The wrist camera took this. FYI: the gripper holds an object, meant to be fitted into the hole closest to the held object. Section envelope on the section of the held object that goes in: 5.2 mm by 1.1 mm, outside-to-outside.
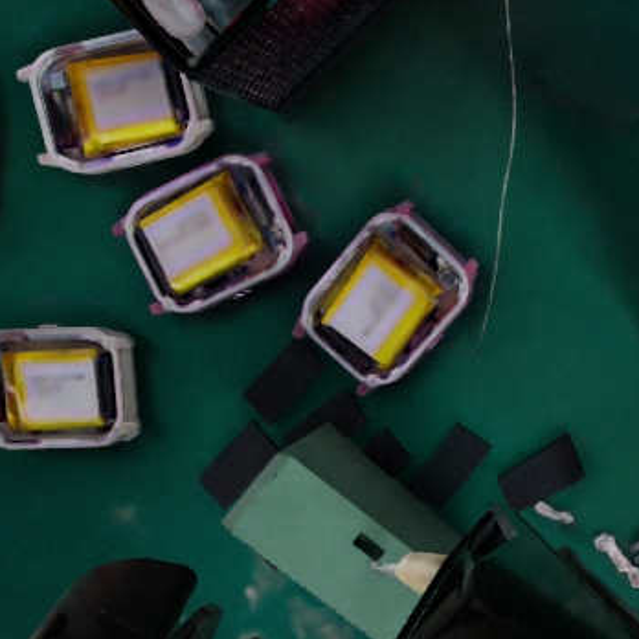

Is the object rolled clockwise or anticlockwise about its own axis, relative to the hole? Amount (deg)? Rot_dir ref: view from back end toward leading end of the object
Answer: Anticlockwise, 2 degrees
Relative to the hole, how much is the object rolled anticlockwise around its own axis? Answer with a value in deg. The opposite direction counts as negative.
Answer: 2
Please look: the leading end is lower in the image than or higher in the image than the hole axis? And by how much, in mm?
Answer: Lower, 4 mm
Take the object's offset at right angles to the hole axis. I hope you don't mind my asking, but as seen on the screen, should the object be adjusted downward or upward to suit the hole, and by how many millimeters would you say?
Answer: Upward, 4 mm
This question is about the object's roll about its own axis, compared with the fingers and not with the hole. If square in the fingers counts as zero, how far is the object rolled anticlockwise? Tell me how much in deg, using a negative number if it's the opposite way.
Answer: -2
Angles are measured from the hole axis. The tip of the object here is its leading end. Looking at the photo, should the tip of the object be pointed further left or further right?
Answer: It should be pointed further right.
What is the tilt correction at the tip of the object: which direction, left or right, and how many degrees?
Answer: Right, 2°
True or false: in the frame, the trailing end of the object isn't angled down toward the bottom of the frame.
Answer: True
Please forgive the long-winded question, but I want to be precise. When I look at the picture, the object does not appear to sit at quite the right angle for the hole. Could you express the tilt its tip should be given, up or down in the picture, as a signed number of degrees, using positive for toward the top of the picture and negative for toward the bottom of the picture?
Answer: +3°
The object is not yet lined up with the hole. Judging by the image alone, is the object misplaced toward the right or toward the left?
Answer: Toward the right
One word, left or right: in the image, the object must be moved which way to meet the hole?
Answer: left
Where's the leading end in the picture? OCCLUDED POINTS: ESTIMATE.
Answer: [375, 567]
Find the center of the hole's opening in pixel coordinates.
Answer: [368, 547]
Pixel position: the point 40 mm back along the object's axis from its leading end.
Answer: [423, 576]
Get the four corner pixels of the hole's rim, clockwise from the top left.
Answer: [360, 531], [386, 551], [377, 562], [351, 543]
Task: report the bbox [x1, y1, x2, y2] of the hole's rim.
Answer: [351, 531, 386, 562]
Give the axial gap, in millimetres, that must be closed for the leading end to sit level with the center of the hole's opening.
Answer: Can't tell exactly when looking along the axis: roughly 0 to 12 mm. A side view would settle it.
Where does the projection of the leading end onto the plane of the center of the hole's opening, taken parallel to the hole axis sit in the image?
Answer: [374, 566]
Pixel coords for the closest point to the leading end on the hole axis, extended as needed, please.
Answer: [370, 547]
